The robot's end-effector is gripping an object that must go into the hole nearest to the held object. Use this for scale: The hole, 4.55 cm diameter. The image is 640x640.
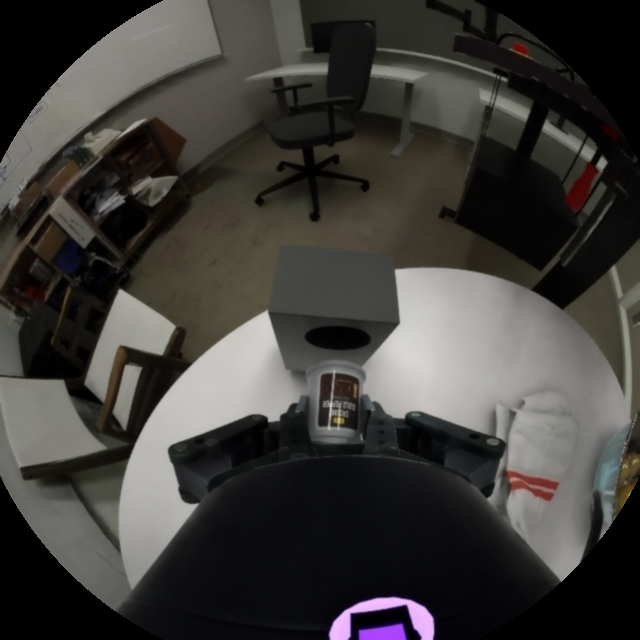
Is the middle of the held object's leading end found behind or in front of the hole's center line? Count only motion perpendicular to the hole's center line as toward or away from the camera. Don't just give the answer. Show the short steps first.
Leading end at (336,374), hole at (337,339)
Gap along the axis ≈ 18.8 mm
Pushed straight in, it lands at (337,350)
Its miss has a component of 11.2 px away from the viewer
Scale that way ≈ 0.46 px/mm
Offset = 11.2 / 0.46 = 24.3 mm
Final answer: behind
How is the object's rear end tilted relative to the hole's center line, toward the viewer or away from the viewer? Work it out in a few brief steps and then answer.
If it were straight, the object would be seen about 78° from end-on
It's seen about 62° from end-on
Its rear end leans 78 - 62 = 16° toward the viewer, so its leading end points away from the viewer
Final answer: toward
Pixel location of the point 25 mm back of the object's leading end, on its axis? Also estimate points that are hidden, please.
(334,405)
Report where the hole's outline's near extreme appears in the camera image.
(338,325)
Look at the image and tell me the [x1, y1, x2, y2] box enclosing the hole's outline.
[304, 325, 371, 350]
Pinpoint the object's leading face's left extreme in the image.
(306,373)
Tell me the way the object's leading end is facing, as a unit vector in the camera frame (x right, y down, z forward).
[0.08, -0.76, 0.64]
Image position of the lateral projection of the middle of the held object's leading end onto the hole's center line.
(336,366)
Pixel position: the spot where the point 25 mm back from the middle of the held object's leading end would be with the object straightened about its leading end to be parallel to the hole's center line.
(334,407)
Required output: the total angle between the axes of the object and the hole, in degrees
15
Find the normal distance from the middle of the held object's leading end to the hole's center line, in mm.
24.6
